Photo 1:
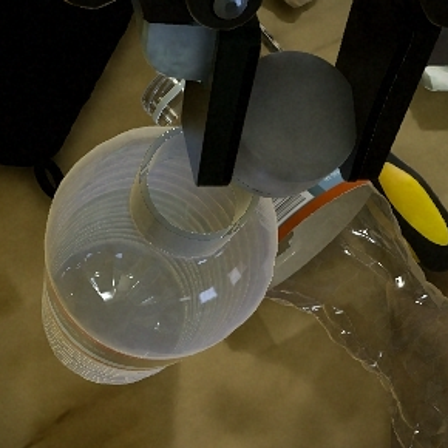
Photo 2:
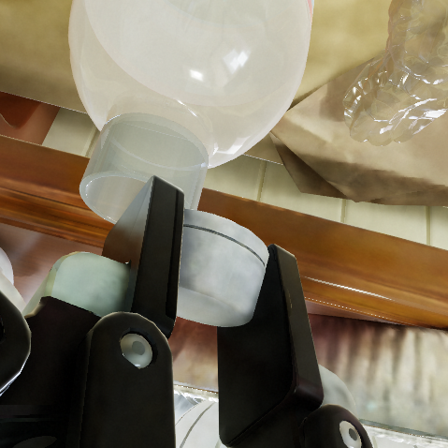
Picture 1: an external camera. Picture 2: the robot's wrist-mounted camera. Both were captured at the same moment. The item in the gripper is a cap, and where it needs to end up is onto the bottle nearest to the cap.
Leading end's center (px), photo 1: (273, 137)
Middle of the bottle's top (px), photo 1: (201, 180)
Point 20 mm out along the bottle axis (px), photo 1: (224, 145)
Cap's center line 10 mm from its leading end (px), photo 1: (287, 122)
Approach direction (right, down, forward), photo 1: [-0.15, 0.19, 0.97]
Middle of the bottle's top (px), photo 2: (136, 207)
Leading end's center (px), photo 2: (209, 239)
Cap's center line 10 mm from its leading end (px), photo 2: (195, 281)
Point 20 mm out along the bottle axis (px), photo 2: (108, 291)
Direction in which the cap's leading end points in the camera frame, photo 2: [0.27, -0.86, 0.44]
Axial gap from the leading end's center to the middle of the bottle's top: 4 mm
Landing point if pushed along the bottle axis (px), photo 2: (212, 225)
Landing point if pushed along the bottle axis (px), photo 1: (268, 143)
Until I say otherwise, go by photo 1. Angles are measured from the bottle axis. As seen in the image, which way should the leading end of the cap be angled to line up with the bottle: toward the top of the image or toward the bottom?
bottom
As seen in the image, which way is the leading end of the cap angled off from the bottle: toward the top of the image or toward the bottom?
top
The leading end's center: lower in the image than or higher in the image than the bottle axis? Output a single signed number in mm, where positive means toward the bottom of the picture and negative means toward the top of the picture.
-9
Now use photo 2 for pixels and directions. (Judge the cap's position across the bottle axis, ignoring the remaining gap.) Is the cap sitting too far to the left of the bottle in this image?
No
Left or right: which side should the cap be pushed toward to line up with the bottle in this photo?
left
